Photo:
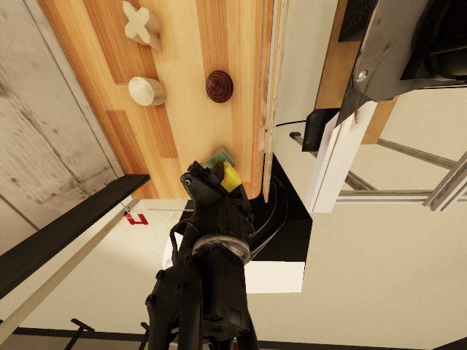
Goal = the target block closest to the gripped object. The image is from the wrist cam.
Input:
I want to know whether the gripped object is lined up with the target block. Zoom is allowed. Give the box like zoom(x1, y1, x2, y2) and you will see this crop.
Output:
zoom(160, 130, 270, 240)
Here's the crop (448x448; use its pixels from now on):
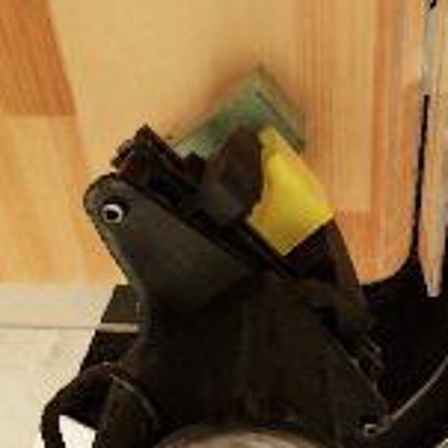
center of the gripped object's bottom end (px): (264, 178)
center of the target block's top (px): (215, 165)
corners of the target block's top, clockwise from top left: (128, 180), (254, 85), (307, 149), (182, 233)
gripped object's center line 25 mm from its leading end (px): (272, 207)
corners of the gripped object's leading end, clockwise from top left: (207, 174), (271, 123), (320, 181), (259, 229)
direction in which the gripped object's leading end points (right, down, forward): [-0.15, -0.39, 0.91]
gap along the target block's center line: 4 mm
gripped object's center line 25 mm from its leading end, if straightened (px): (257, 216)
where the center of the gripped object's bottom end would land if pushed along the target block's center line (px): (265, 173)
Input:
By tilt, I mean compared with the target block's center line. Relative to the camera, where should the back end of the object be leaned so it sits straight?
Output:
Away from the camera
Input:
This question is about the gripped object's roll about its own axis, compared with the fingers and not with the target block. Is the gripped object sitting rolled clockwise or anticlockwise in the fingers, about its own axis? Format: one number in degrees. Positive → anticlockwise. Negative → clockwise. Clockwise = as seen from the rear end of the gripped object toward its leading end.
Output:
-2.2
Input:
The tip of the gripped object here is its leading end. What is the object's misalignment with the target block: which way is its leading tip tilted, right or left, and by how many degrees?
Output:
Left, 8.8 degrees
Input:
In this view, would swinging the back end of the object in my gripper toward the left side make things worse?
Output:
No
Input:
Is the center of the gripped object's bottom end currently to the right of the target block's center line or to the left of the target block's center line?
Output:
right
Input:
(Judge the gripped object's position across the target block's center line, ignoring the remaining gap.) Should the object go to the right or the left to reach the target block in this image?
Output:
The left
